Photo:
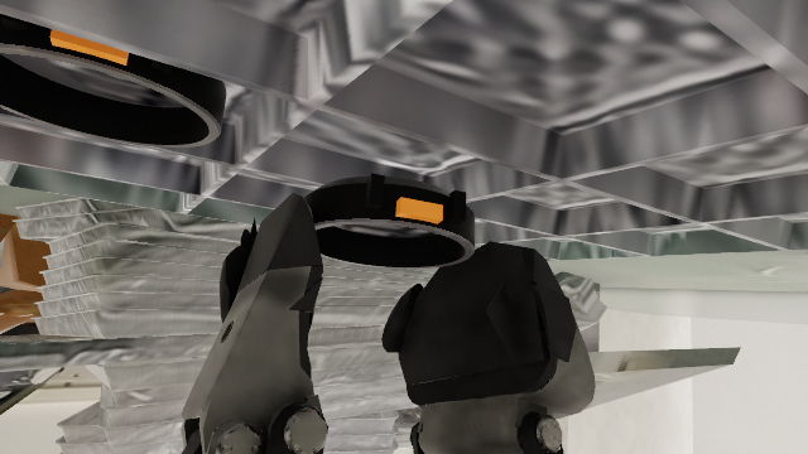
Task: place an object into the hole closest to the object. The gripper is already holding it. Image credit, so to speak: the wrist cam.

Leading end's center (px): (388, 206)
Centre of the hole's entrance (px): (391, 173)
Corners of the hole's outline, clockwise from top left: (244, 166), (316, 108), (552, 180), (431, 207)
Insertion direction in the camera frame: [0.08, -0.98, 0.17]
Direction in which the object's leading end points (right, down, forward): [0.06, -0.95, 0.30]
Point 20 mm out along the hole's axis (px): (385, 244)
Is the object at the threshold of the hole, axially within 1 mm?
No
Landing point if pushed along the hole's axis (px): (391, 173)
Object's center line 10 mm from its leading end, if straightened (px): (385, 242)
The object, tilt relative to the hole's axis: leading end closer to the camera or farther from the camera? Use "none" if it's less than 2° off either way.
Farther
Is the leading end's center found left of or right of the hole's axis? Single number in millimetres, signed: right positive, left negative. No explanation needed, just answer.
0.0
